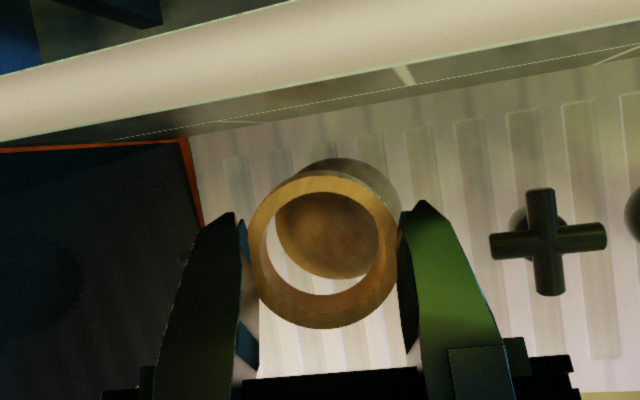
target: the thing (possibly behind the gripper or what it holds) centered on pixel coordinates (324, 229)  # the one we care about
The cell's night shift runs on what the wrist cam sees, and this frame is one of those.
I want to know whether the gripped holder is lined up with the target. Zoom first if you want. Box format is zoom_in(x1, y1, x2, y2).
zoom_in(220, 110, 470, 360)
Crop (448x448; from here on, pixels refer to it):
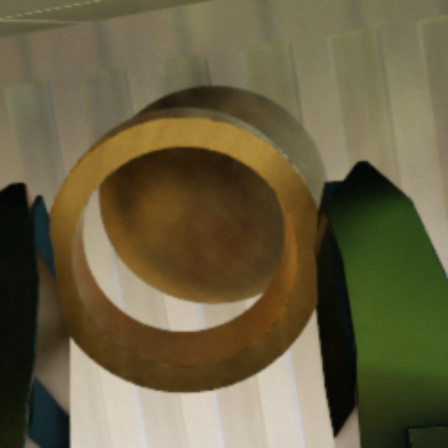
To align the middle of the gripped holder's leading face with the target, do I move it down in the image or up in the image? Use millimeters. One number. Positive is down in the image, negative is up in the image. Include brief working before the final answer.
Leading end at [183, 234], target at [186, 213]
Gap along the axis ≈ 4.6 mm
Pushed straight on, it lands at [190, 228]
Its miss has a component of 14.7 px down in the image
Scale that way ≈ 5.95 px/mm
Offset = 14.7 / 5.95 = 2.5 mm
=> -2.5
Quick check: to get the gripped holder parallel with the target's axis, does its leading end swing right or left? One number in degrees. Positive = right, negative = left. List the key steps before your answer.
Leading end at [183, 234]
10 mm back along its center line: [184, 249]
If it were straight, that would be at [169, 248]
The difference has a component of 14.8 px right
At about 6.52 px/mm, that's 14.8 / 6.52 = 2.3 mm
Its back end leans asin(2.3 / 10) = 13° that way, so its leading end points left
=> 13
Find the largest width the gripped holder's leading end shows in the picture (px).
255
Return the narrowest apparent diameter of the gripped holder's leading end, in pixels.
248
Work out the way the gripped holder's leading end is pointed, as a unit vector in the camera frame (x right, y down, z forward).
[0.00, -0.14, 0.99]
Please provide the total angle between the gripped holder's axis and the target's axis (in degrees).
13
